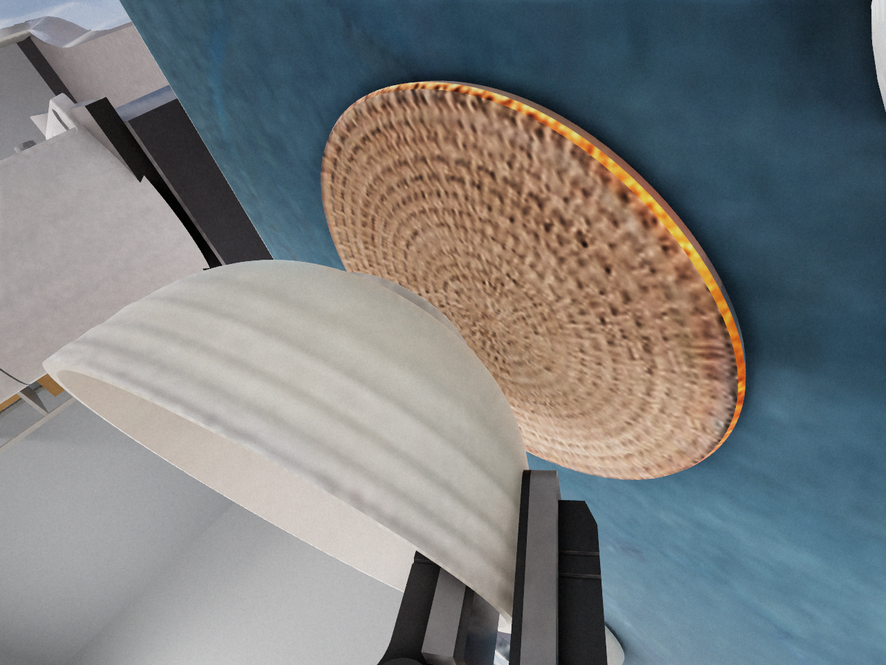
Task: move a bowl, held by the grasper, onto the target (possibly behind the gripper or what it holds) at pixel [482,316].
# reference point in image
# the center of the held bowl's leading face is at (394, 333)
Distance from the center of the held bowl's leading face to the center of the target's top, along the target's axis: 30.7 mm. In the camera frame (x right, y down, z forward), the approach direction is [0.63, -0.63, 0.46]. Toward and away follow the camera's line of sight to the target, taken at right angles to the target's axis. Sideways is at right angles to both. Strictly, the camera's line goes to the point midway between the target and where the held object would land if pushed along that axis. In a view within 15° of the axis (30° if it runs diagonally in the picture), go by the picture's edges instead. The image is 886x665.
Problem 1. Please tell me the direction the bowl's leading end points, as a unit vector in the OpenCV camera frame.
[0.42, -0.75, 0.51]

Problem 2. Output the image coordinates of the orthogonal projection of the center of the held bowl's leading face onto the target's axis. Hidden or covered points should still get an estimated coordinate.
(424, 376)

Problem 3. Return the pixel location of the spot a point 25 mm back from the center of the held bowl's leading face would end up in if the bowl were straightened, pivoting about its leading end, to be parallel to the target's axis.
(332, 389)

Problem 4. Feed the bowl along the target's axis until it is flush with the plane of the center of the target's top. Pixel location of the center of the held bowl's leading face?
(457, 274)

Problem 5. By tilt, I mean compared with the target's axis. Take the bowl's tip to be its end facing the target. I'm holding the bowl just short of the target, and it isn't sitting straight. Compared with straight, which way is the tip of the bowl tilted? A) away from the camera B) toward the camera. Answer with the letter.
A

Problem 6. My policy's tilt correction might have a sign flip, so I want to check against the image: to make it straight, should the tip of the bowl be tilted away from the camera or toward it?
The tip should be tilted toward the camera.
